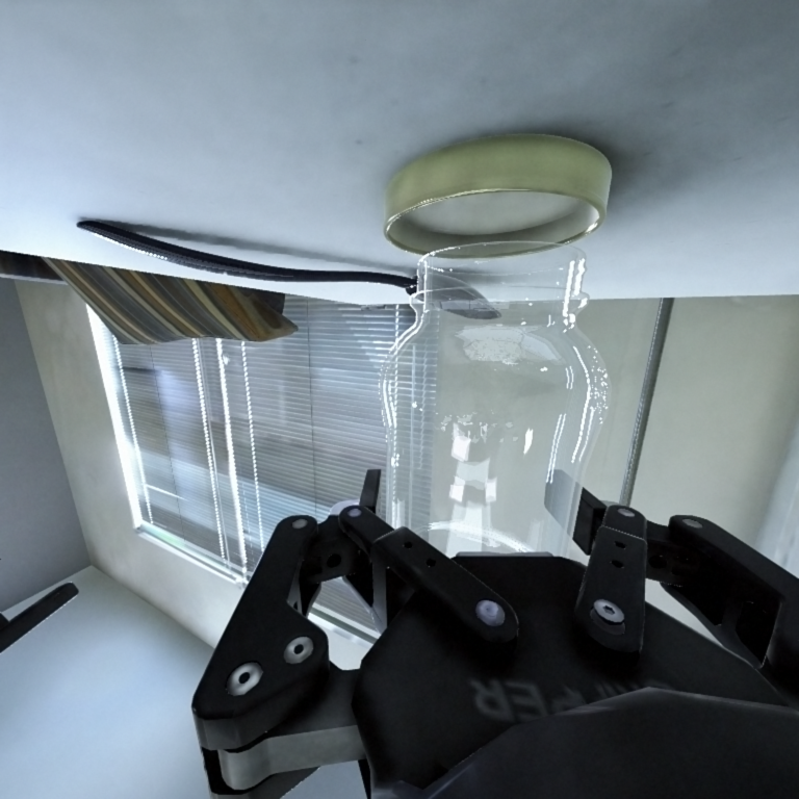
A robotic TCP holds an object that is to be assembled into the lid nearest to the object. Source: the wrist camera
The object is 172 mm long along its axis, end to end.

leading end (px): (496, 261)
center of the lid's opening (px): (484, 235)
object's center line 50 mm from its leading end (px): (484, 390)
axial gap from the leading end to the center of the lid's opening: 5 mm
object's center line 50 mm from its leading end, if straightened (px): (485, 390)
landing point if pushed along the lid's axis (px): (497, 247)
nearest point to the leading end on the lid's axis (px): (482, 251)
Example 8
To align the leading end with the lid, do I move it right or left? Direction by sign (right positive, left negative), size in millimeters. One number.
-5
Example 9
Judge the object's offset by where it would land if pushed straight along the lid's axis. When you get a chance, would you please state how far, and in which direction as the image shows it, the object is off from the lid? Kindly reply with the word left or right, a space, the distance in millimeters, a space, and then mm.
right 5 mm
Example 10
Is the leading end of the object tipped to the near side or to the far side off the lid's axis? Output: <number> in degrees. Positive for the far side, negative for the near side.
-0.8
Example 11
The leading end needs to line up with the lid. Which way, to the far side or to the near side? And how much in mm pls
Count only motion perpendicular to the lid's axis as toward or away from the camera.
near side, 16 mm
